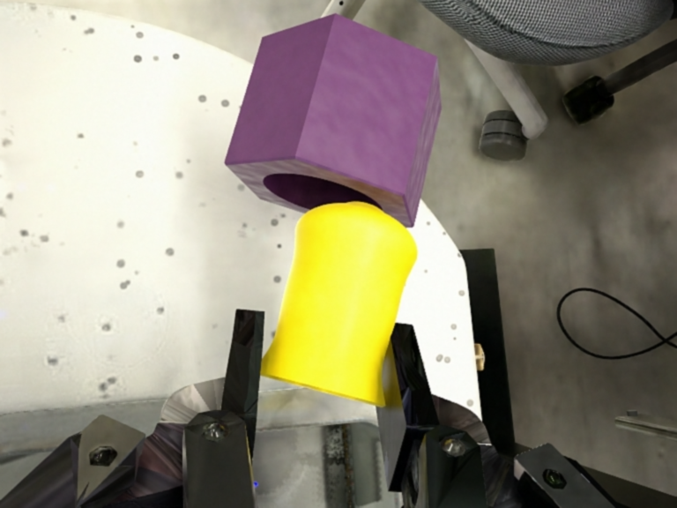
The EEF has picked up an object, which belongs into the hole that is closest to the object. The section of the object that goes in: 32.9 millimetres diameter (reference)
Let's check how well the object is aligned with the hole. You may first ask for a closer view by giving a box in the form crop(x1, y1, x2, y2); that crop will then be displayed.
crop(140, 40, 550, 450)
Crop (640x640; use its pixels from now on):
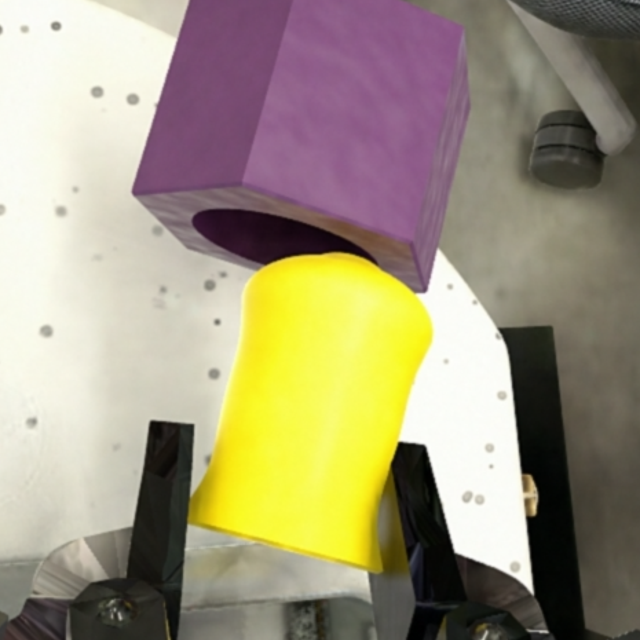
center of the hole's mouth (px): (285, 246)
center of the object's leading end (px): (351, 260)
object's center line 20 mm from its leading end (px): (323, 371)
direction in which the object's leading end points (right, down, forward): [0.25, -0.94, 0.23]
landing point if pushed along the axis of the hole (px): (354, 249)
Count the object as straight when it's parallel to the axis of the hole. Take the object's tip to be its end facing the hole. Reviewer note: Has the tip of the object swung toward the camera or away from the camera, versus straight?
The tip has swung 3° away from the camera.
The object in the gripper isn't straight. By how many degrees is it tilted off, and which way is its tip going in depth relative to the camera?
3°, tip away from the camera
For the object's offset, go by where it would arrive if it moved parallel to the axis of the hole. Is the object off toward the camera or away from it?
toward
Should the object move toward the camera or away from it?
away
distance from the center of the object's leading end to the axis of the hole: 15.3 mm
